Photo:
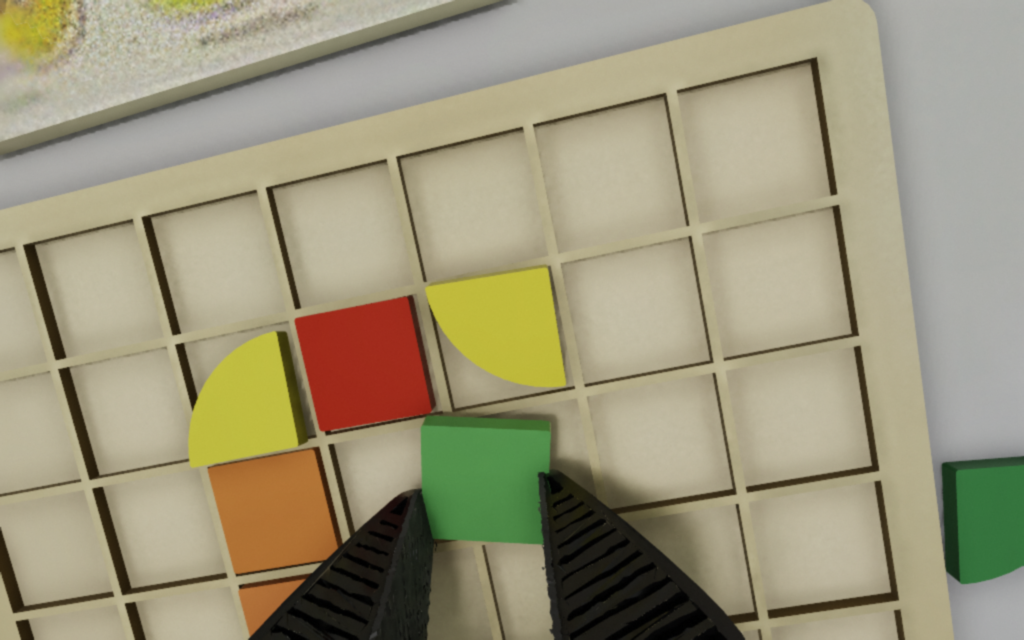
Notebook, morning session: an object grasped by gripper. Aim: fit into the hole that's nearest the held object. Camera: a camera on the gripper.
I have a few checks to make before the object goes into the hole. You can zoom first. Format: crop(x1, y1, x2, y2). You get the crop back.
crop(250, 220, 670, 640)
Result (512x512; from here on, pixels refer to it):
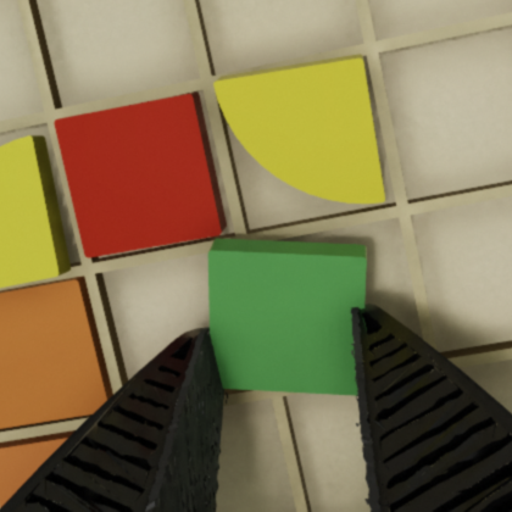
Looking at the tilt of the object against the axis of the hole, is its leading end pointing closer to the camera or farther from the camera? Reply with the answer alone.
Closer
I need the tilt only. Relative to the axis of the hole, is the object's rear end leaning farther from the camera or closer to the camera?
Farther
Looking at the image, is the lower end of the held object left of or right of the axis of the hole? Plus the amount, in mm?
Left, 8 mm
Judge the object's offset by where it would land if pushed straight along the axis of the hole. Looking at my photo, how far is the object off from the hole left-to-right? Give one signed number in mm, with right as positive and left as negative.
-8 mm
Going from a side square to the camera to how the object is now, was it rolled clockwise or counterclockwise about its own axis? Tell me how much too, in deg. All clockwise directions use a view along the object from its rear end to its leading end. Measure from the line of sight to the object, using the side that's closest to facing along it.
Counterclockwise, 9 deg
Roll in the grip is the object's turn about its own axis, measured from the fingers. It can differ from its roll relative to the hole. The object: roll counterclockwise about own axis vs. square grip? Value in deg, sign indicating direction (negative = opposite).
-12
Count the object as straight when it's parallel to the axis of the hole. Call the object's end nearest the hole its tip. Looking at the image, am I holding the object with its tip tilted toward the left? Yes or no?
Yes
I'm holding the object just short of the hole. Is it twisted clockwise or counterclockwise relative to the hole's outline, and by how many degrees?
Clockwise, 14 degrees.
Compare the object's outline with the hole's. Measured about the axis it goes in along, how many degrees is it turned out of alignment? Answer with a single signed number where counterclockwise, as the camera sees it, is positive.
-14 degrees
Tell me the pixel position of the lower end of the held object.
x=288, y=310
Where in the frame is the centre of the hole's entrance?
x=338, y=303
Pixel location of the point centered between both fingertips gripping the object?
x=286, y=326
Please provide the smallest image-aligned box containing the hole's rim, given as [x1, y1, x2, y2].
[248, 216, 428, 386]
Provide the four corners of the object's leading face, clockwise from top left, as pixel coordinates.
x=213, y=238, x=366, y=244, x=360, y=379, x=216, y=371
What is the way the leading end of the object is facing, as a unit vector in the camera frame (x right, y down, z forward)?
[0.06, -0.26, 0.96]
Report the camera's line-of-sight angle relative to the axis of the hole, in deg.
21 deg
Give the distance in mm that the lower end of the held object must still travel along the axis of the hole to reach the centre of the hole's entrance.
6 mm
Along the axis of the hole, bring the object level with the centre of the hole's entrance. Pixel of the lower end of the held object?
x=293, y=297
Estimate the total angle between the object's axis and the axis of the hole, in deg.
9 deg
